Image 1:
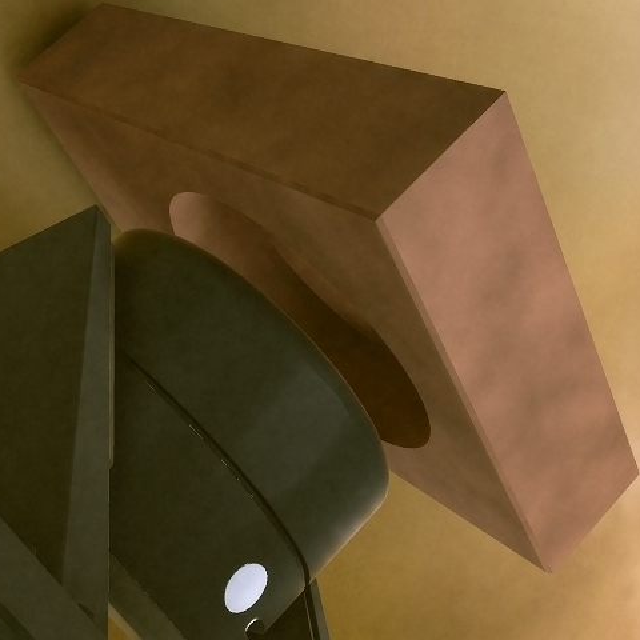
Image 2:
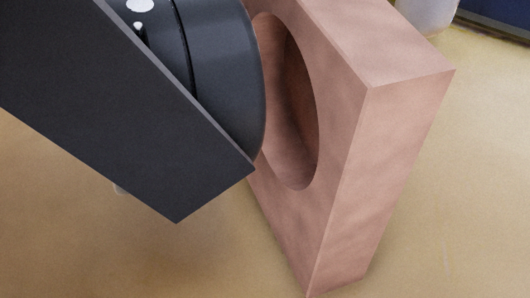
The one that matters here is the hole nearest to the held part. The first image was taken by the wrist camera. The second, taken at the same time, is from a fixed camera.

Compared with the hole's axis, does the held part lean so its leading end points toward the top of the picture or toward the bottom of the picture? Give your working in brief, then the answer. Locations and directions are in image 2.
Leading end at (237, 78)
10 mm back along its center line: (205, 82)
If it were straight, that would be at (205, 84)
The difference has a component of 1.9 px toward the top of the picture
At about 3.39 px/mm, that's 1.9 / 3.39 = 0.6 mm
Its back end leans asin(0.6 / 10) = 3° that way, so its leading end points toward the bottom of the picture
Answer: Down
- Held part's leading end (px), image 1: (254, 357)
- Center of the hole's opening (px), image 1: (291, 322)
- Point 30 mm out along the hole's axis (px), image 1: (160, 453)
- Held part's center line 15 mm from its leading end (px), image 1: (185, 425)
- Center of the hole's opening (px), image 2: (276, 103)
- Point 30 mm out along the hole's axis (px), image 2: (183, 124)
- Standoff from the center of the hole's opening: 10.8 mm
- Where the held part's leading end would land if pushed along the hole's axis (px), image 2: (269, 71)
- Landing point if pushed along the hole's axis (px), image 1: (303, 309)
